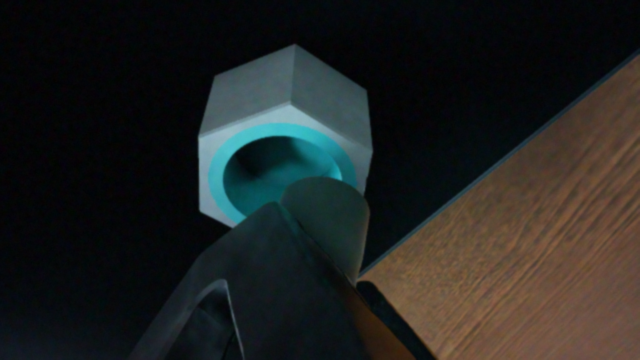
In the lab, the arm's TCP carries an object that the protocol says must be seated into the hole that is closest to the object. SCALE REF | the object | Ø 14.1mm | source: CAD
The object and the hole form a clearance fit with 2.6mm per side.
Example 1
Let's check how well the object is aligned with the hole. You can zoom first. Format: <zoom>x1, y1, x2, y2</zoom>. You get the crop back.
<zoom>150, 30, 480, 360</zoom>
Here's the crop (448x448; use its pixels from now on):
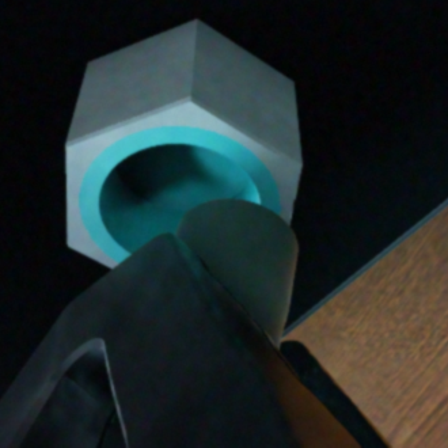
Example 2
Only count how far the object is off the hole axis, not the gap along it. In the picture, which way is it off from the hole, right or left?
right
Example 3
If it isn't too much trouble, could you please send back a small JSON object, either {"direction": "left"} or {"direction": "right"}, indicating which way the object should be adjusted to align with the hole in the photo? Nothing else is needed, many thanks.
{"direction": "left"}
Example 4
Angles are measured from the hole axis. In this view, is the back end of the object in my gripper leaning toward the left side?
Yes
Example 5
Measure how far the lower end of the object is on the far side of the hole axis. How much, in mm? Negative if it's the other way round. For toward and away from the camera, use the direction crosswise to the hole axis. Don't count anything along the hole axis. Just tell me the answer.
+0.2
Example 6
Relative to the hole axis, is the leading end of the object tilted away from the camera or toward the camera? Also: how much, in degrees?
4° toward
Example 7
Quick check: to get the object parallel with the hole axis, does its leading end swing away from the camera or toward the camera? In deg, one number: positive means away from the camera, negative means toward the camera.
+4
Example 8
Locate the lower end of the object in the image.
(237, 240)
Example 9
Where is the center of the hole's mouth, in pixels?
(179, 209)
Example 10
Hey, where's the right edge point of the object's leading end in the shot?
(298, 250)
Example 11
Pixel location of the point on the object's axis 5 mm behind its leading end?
(230, 272)
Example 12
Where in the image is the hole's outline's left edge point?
(98, 206)
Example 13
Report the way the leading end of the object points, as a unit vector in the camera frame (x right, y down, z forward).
[0.17, -0.67, 0.72]
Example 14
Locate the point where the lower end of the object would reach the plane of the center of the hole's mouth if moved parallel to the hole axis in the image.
(237, 213)
